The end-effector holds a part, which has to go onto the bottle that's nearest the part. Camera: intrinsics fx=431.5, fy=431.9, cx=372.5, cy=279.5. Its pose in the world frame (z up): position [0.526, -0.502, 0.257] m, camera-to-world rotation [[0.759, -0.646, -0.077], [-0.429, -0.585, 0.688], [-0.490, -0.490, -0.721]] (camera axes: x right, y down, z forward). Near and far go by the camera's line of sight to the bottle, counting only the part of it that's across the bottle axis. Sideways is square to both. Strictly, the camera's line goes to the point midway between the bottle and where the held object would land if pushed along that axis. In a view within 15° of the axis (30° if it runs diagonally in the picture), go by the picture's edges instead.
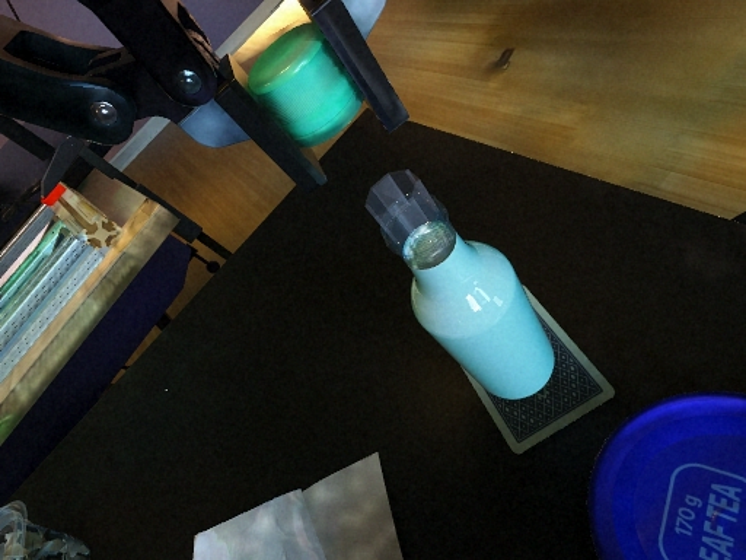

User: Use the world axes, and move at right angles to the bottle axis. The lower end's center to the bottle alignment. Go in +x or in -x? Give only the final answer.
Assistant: +x

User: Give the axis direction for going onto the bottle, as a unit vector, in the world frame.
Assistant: [0.00, 0.00, -1.00]

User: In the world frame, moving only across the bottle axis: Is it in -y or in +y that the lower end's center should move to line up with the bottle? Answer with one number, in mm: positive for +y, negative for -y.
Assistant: -6

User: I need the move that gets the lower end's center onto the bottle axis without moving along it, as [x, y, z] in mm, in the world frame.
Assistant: [1.1, -6.1, 0.0]

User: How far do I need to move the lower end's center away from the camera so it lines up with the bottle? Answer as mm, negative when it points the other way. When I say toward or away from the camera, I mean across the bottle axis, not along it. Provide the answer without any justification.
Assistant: -6

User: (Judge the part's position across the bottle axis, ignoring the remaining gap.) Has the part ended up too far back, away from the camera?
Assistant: Yes

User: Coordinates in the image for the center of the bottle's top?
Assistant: [391, 193]

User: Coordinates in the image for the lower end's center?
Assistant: [327, 114]

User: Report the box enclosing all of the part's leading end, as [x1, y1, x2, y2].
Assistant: [292, 82, 365, 148]

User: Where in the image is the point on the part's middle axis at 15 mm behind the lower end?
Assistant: [294, 71]

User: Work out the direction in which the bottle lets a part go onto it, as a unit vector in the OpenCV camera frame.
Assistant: [0.49, 0.49, 0.72]

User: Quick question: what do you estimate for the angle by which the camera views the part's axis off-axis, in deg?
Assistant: 64.6

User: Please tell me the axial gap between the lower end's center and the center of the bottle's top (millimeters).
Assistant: 32

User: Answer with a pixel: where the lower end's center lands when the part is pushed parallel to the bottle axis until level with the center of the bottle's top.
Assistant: [380, 187]

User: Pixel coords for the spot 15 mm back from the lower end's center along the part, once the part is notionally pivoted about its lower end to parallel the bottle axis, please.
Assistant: [295, 71]

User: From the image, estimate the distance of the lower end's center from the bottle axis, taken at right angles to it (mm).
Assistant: 6
